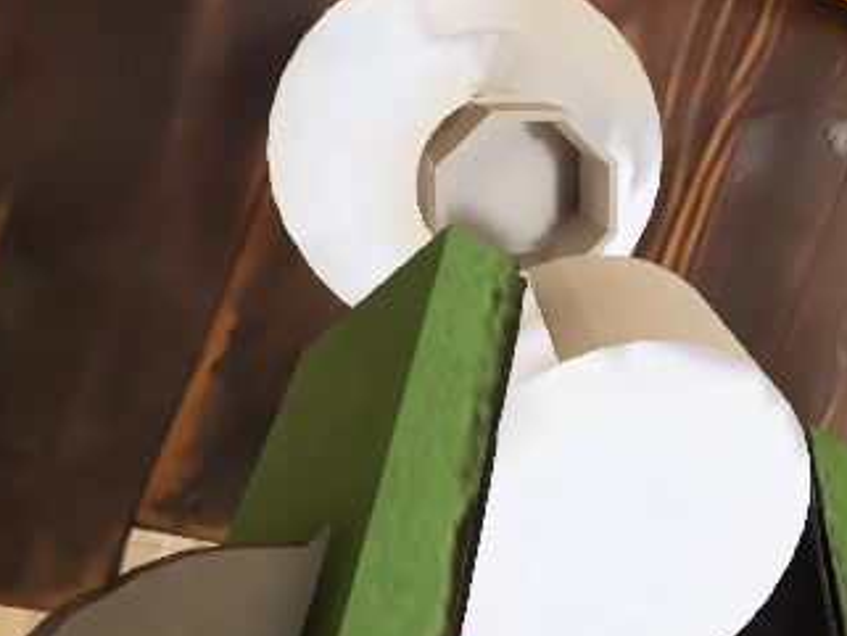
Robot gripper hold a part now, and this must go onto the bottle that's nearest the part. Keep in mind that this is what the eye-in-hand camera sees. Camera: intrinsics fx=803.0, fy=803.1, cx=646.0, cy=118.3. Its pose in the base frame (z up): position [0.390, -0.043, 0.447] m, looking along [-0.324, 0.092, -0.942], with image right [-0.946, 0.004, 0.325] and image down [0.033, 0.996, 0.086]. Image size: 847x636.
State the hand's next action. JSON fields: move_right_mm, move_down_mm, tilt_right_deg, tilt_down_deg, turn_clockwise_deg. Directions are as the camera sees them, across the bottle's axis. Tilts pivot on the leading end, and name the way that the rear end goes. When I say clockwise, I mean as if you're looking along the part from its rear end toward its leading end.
{"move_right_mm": 0.6, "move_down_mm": -15.2, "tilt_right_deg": 2, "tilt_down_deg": -8, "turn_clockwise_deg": 0}
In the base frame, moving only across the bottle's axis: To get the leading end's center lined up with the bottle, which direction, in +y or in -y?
-y
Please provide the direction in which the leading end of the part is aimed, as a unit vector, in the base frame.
[-0.04, -0.13, -0.99]
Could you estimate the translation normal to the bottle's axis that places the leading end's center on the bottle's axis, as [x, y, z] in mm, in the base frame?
[-0.7, -15.2, 0.0]
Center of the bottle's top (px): (530, 202)
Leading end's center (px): (582, 403)
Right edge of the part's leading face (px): (730, 384)
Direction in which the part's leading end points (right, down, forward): [-0.28, -0.22, 0.93]
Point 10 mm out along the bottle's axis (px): (544, 216)
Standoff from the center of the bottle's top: 31.4 mm
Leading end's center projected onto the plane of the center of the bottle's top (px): (526, 309)
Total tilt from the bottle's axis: 8 deg
